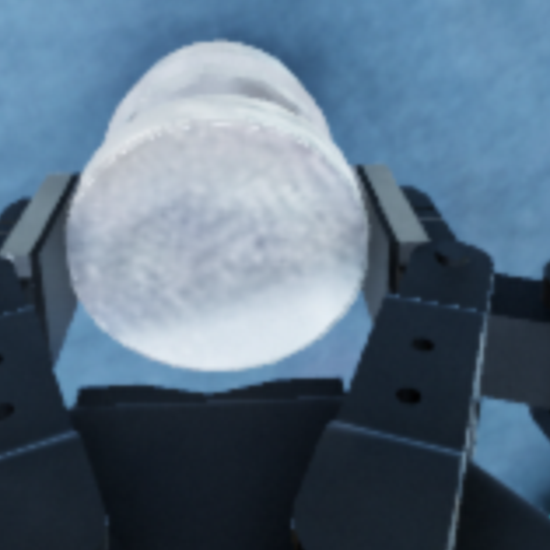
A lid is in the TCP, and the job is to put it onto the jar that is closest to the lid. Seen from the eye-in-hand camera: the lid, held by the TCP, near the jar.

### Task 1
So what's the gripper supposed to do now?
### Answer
Tilt the lid's tail end 7 deg to the near side, pivoting on its leading end. Then slide it straight on.
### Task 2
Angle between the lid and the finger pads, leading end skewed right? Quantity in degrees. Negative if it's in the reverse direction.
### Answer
0
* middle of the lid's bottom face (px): (219, 222)
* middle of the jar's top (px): (219, 179)
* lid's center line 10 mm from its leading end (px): (218, 252)
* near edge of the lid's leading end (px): (221, 92)
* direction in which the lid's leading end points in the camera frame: [-0.04, -0.41, 0.91]
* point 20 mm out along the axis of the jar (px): (218, 218)
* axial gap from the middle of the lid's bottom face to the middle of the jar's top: 21 mm
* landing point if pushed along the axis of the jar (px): (219, 179)
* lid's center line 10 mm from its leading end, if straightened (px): (218, 247)
